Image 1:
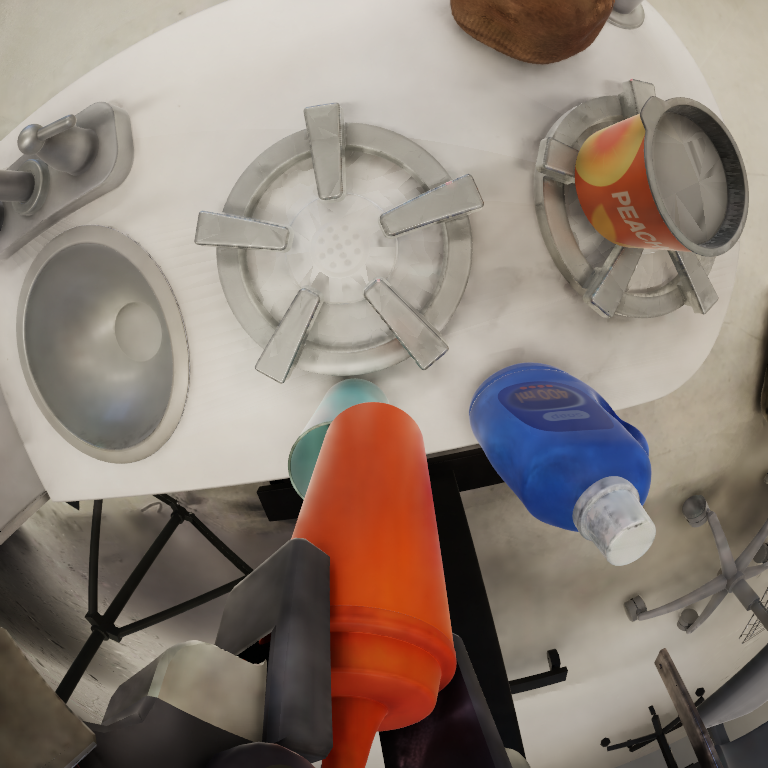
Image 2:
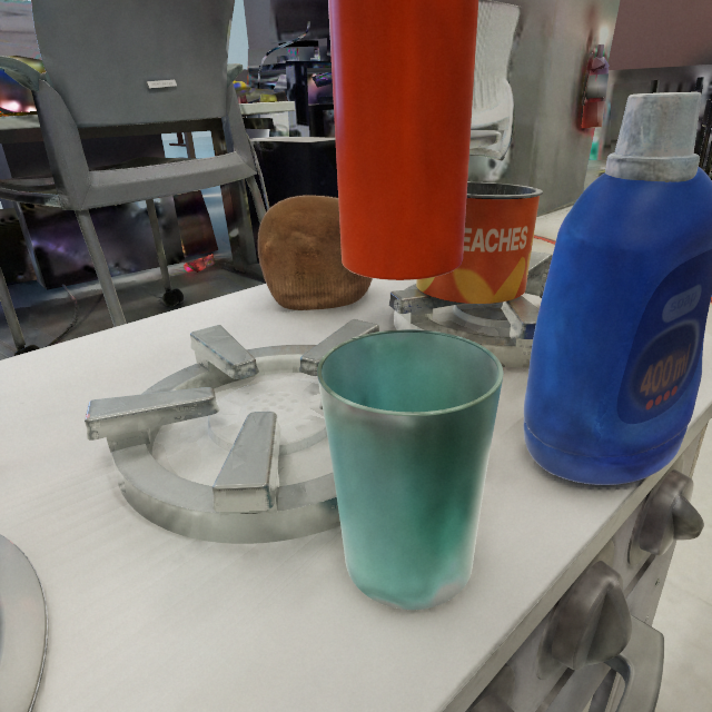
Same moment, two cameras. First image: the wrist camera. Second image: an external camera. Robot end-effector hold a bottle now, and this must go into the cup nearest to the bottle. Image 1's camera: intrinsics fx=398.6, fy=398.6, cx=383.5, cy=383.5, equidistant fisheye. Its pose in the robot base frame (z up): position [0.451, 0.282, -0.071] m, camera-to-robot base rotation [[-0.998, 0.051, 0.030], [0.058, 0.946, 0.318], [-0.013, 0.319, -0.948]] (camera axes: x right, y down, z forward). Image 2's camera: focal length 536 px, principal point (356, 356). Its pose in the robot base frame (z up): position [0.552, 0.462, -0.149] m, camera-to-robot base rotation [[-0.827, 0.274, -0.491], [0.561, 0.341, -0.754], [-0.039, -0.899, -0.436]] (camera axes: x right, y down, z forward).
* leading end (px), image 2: (401, 261)
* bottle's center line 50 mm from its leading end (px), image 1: (365, 547)
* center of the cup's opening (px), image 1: (343, 472)
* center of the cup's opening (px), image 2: (408, 365)
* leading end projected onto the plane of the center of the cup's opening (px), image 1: (376, 423)
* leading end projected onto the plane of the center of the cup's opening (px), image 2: (401, 325)
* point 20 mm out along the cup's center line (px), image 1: (337, 500)
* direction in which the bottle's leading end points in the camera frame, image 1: [0.02, -0.34, 0.94]
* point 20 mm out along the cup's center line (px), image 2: (408, 291)
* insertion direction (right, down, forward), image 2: [0.04, 0.90, 0.44]
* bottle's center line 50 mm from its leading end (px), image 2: (402, 61)

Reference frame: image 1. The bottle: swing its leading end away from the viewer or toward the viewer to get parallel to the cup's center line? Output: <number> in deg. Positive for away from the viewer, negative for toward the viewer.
1
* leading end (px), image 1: (374, 446)

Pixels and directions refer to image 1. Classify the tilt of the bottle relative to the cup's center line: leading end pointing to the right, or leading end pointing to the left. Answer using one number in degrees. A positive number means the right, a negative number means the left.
0

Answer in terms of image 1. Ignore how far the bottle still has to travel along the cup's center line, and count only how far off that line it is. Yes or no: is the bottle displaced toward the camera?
Yes

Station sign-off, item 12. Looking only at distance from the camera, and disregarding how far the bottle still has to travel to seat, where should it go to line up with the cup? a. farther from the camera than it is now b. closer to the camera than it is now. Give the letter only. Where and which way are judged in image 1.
a

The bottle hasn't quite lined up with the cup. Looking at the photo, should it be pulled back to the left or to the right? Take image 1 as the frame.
It should be pulled back to the left.

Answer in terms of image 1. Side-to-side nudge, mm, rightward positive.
-10.2 mm
